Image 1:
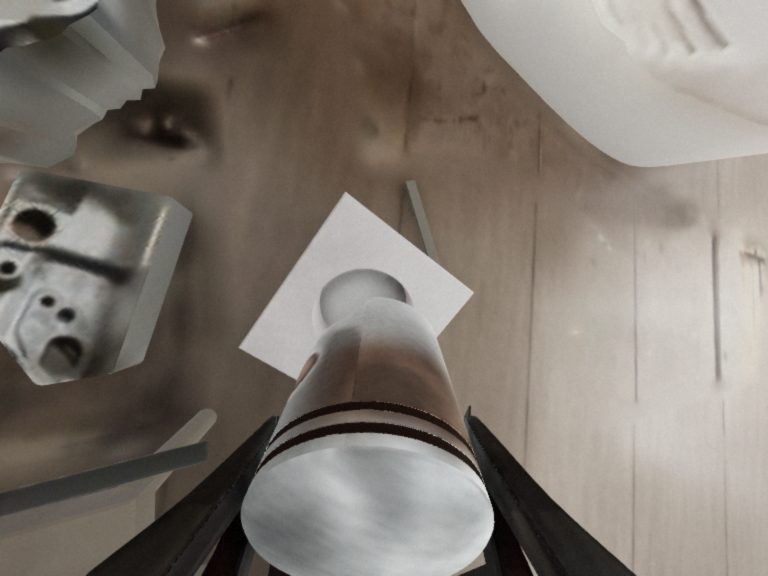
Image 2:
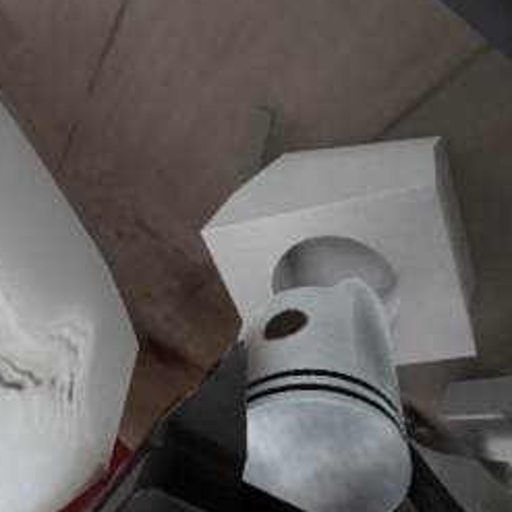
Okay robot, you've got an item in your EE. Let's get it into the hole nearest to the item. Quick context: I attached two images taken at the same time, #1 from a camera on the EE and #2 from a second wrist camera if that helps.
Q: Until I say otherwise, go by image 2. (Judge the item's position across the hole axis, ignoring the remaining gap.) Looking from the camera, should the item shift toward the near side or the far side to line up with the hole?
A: Far side
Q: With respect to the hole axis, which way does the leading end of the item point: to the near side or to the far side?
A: Far side
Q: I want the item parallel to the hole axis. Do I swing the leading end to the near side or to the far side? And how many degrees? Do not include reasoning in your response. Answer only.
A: Near side, 6 degrees
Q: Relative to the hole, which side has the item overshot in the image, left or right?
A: Left
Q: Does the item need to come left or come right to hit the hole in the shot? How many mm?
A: Right, 4 mm
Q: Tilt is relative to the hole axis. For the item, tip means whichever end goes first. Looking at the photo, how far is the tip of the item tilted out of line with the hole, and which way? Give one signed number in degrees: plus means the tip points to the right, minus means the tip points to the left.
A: -8°
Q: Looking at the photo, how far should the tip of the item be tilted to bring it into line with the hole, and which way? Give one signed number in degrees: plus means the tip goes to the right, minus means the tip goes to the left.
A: 8°
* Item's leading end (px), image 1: (376, 351)
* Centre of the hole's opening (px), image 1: (364, 319)
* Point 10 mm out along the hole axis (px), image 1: (364, 324)
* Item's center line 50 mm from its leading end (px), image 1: (372, 441)
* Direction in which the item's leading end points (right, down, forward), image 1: [0.01, -0.38, 0.92]
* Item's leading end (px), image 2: (316, 328)
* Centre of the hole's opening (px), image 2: (335, 292)
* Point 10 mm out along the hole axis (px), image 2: (332, 304)
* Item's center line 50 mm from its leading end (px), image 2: (311, 414)
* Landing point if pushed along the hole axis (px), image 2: (330, 281)
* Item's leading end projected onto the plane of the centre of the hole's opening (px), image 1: (373, 324)
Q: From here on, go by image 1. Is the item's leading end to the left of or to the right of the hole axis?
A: Right
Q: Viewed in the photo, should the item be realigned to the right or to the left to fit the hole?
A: Left
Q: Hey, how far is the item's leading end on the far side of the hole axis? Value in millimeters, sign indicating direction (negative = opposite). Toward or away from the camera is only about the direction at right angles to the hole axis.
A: 4
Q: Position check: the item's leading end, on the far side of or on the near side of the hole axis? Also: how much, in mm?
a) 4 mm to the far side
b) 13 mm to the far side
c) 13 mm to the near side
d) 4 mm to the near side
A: a
